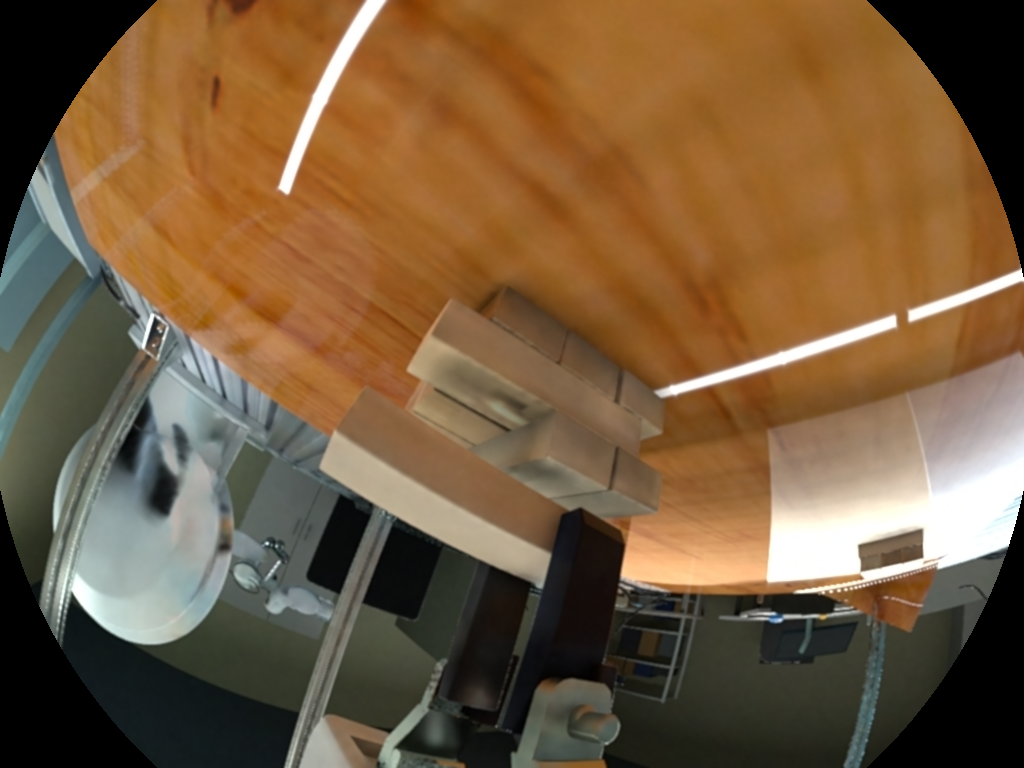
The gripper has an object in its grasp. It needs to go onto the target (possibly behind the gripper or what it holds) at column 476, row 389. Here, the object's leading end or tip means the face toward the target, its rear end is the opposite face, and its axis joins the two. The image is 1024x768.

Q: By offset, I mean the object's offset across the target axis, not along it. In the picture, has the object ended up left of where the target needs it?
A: No

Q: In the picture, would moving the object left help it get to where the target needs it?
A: Yes

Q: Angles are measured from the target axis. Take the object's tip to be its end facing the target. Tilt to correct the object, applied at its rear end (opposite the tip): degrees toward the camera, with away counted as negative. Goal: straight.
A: -15°

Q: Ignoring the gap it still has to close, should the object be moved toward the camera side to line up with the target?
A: Yes

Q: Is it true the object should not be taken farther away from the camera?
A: Yes
